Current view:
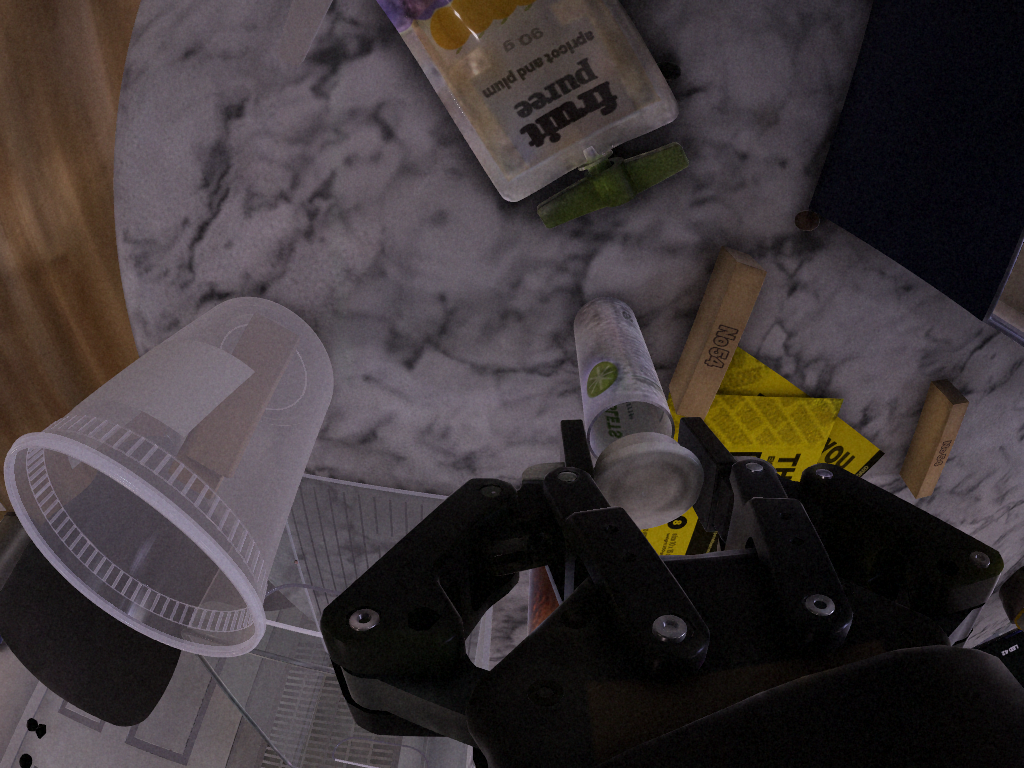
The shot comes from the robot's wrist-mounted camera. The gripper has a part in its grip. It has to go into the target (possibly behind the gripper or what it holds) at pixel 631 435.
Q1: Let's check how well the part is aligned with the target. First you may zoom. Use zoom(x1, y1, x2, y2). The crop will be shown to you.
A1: zoom(540, 340, 750, 550)
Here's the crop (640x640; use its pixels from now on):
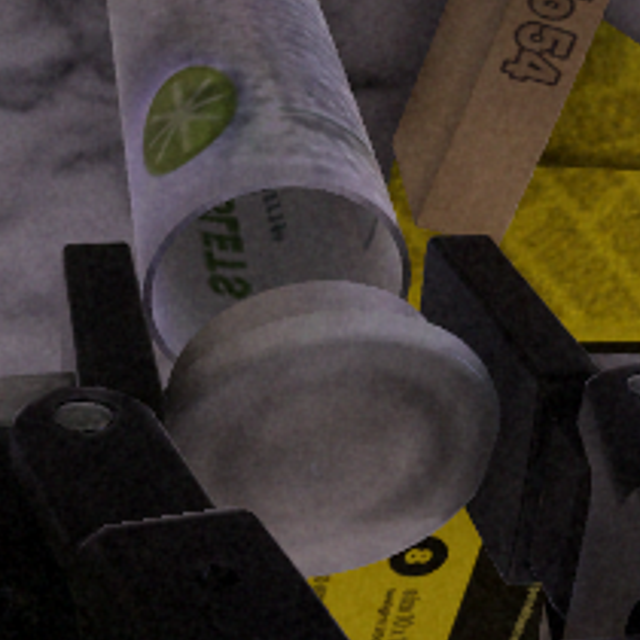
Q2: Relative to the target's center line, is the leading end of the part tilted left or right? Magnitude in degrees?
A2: 1° left
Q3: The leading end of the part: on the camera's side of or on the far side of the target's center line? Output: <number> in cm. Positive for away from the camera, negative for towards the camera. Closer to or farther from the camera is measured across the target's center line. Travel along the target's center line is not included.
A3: -0.3
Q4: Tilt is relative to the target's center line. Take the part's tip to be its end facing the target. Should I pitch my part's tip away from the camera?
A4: Yes.
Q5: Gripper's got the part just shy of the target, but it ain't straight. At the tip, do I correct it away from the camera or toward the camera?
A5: Away
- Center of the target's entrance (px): (277, 291)
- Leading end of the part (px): (304, 385)
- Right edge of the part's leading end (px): (439, 352)
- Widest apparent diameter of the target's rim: 253 px
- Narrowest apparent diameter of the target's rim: 195 px
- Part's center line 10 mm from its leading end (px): (321, 460)
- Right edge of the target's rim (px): (402, 262)
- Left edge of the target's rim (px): (152, 319)
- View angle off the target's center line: 40°
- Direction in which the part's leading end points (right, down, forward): [0.01, -0.59, 0.81]
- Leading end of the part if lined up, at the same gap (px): (302, 410)
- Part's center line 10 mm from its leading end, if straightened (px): (319, 456)
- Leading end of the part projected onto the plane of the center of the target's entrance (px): (278, 266)
